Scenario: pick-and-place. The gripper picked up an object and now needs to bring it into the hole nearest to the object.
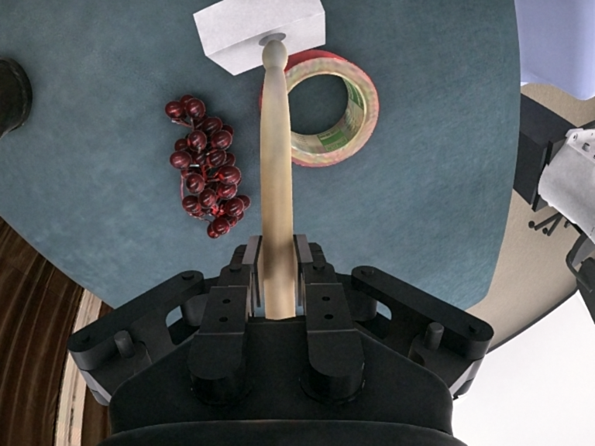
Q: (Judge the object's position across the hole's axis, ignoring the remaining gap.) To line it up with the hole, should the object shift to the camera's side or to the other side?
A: the other side

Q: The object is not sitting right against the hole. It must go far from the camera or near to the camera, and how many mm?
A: Far from the camera, by 10 mm.

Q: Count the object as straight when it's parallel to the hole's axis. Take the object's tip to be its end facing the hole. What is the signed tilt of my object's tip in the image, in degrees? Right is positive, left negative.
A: 16°

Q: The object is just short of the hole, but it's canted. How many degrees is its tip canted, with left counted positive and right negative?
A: -16°

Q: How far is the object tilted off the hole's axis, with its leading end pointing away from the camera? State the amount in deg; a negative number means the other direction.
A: 13

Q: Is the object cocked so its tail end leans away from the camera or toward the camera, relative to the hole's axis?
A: toward

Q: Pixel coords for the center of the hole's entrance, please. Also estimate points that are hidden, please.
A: (272, 39)

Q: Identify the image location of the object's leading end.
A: (274, 40)

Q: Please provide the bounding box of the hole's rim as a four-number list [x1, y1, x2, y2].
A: [258, 32, 286, 46]

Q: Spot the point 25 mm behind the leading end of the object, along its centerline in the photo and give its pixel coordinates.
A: (274, 76)

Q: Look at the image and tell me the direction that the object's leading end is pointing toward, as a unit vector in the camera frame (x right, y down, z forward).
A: [-0.02, -1.00, -0.03]

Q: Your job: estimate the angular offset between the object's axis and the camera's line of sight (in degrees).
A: 56

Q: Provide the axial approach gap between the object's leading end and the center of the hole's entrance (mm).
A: 5

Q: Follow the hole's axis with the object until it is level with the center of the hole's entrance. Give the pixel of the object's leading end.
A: (272, 33)
